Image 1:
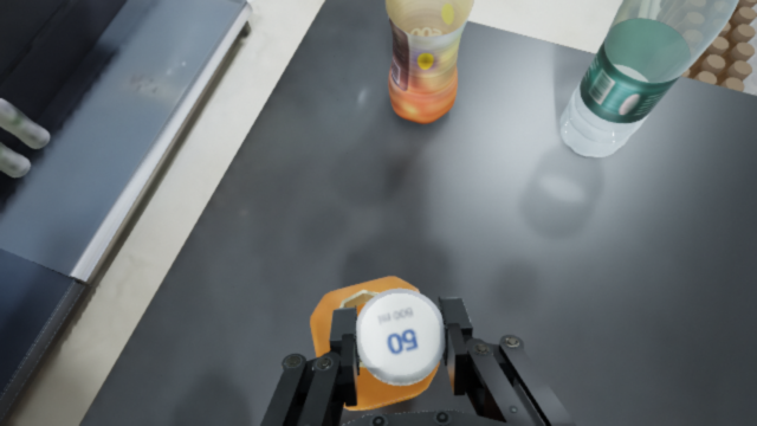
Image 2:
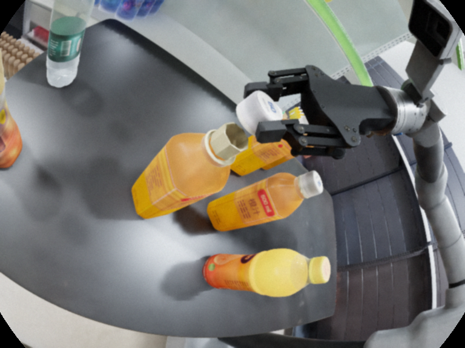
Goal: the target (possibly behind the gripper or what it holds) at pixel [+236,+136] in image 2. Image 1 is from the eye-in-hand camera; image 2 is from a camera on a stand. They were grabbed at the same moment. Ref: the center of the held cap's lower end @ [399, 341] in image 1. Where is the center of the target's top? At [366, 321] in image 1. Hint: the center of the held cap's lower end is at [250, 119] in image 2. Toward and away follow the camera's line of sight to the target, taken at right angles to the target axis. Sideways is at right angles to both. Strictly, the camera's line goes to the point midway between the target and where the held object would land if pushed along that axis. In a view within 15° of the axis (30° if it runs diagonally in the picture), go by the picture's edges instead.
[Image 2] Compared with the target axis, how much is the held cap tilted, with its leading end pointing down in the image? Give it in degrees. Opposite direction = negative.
1

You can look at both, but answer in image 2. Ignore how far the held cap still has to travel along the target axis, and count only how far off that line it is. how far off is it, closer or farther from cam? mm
farther, 16 mm

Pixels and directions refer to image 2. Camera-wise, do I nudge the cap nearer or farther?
nearer

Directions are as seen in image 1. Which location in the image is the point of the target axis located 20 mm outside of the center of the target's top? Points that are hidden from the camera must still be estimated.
[362, 312]

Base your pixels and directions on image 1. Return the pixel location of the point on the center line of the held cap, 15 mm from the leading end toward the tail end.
[400, 335]

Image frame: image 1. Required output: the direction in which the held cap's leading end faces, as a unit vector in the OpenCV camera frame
[0.04, 0.39, 0.92]

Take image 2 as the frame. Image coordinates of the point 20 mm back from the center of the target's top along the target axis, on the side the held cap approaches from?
[256, 123]

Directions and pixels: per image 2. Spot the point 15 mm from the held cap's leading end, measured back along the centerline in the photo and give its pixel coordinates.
[264, 110]

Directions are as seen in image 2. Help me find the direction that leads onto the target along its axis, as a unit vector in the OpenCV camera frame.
[-0.66, 0.34, 0.67]

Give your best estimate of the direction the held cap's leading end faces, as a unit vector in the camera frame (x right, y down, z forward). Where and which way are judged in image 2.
[-0.66, 0.35, 0.67]

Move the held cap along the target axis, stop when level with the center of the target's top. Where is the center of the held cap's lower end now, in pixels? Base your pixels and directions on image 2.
[242, 125]

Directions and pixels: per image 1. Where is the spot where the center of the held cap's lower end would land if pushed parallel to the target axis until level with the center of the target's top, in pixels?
[399, 344]
